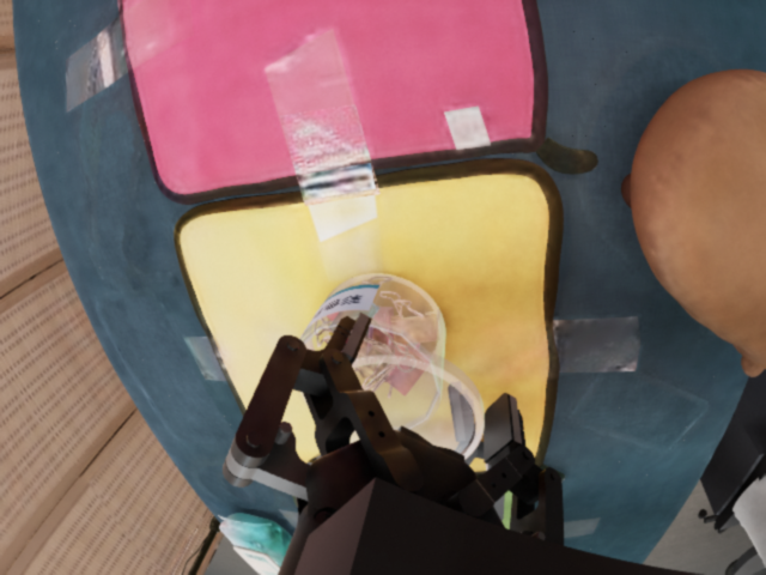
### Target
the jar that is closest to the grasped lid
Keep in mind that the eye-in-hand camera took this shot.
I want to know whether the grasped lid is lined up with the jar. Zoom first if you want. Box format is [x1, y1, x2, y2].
[260, 220, 600, 560]
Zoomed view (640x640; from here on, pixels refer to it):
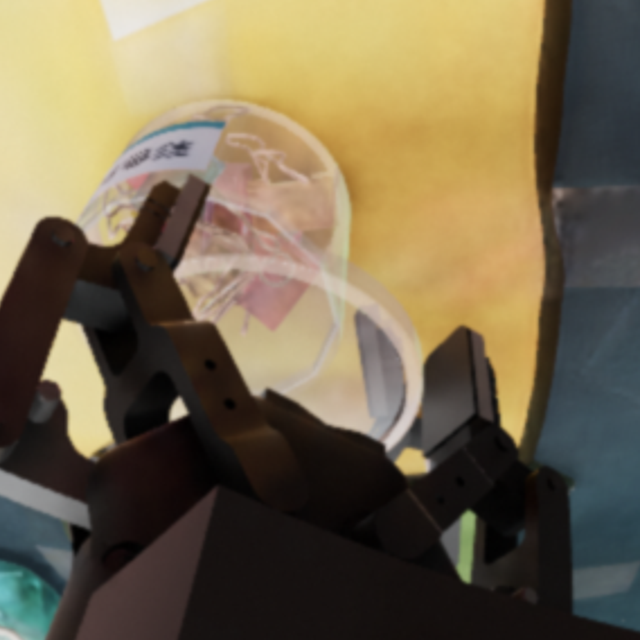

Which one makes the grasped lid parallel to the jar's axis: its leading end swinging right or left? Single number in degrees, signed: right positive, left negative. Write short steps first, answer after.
Leading end at [259, 365]
10 mm back along its center line: [254, 388]
If it were straight, that would be at [255, 388]
The difference has a component of 0.3 px left
At about 3.35 px/mm, that's 0.3 / 3.35 = 0.1 mm
Its tail end leans asin(0.1 / 10) = 1° that way, so its leading end points right
=> -1

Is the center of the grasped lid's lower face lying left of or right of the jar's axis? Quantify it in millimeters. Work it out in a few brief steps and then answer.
Leading end at [259, 365], jar at [195, 312]
Gap along the axis ≈ 12.7 mm
Pushed straight on, it lands at [265, 338]
Its miss has a component of 74.3 px right
Scale that way ≈ 3.12 px/mm
Offset = 74.3 / 3.12 = 23.8 mm
=> Right, 23.8 mm

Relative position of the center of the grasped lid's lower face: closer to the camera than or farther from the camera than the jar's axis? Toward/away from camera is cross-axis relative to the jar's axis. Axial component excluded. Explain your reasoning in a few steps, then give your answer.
Leading end at [259, 365], jar at [195, 312]
Gap along the axis ≈ 12.7 mm
Pushed straight on, it lands at [265, 338]
Its miss has a component of 7.0 px farther from the camera
Scale that way ≈ 2.26 px/mm
Offset = 7.0 / 2.26 = 3.1 mm
=> Farther
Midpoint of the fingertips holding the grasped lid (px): [327, 267]
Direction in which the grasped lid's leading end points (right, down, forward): [0.18, -0.44, 0.88]
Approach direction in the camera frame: [0.18, -0.44, 0.88]
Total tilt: 1°
